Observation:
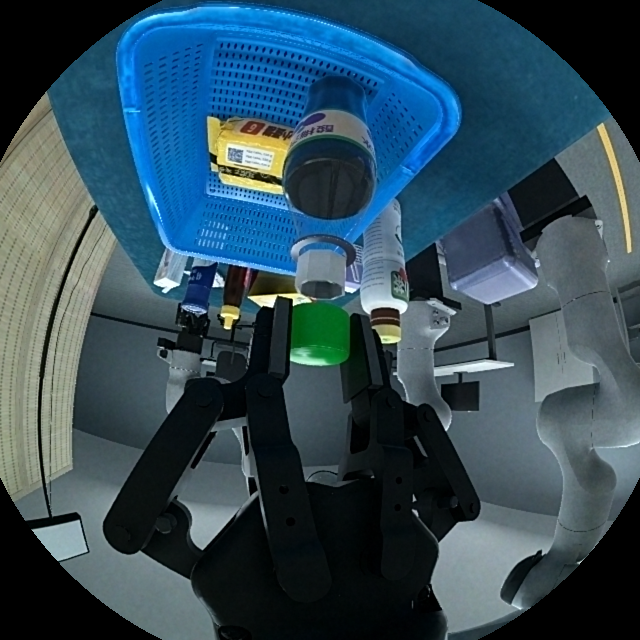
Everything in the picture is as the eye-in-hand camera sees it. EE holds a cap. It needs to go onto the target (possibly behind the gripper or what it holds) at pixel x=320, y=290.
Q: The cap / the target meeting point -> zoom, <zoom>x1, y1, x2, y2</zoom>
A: <zoom>260, 250, 390, 380</zoom>
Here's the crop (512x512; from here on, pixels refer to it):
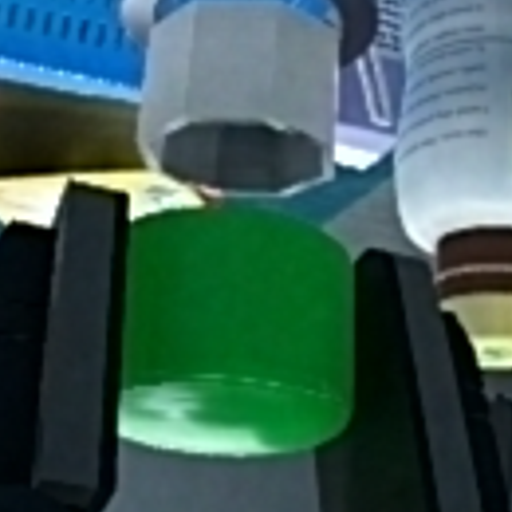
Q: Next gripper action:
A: Tilt the cap's back end 9° away from the camera, pivoting on its leading end. Shift the cap 1.7 mm towards the camera. Then push it straight on.
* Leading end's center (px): (224, 269)
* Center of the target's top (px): (237, 160)
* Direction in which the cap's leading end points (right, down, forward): [0.05, -0.90, 0.43]
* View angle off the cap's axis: 64°
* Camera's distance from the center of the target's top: 11.9 cm
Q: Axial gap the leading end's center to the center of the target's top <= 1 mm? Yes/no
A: No
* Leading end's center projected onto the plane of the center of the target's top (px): (233, 165)
